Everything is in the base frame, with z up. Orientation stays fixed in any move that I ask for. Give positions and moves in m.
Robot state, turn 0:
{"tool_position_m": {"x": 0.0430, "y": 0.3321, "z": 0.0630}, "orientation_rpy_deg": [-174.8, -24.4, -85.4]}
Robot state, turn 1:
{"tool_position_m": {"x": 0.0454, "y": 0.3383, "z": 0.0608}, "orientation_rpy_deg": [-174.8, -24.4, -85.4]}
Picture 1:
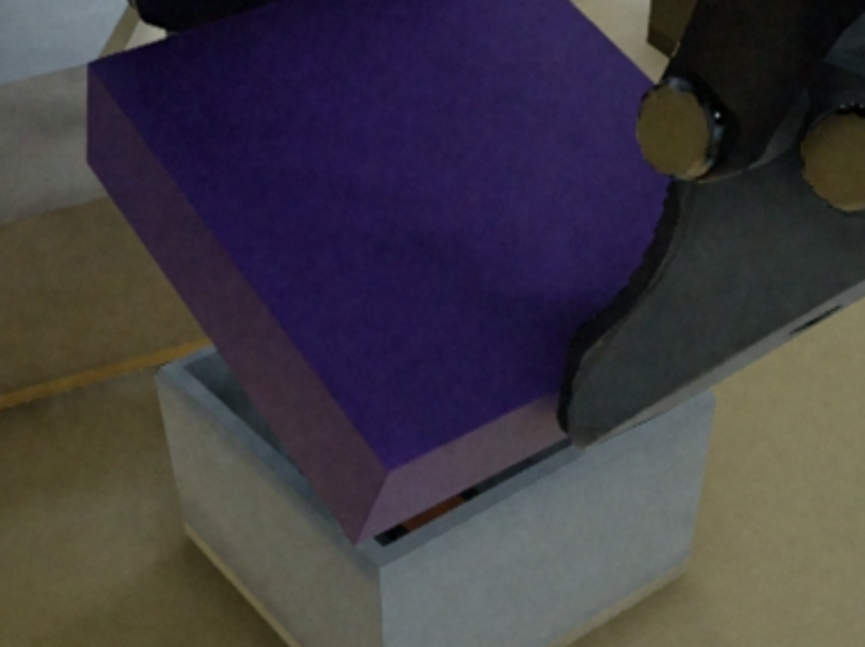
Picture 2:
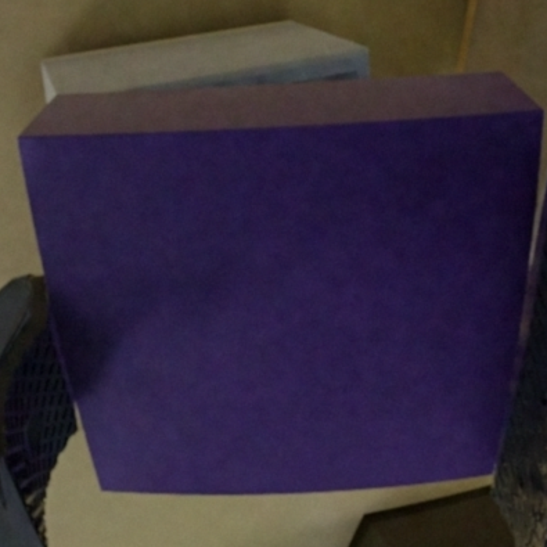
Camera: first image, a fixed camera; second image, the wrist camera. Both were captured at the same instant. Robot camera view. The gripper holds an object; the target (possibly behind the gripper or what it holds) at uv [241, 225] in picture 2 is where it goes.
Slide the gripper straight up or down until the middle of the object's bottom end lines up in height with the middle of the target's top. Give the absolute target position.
{"x": 0.0454, "y": 0.3383, "z": 0.0396}
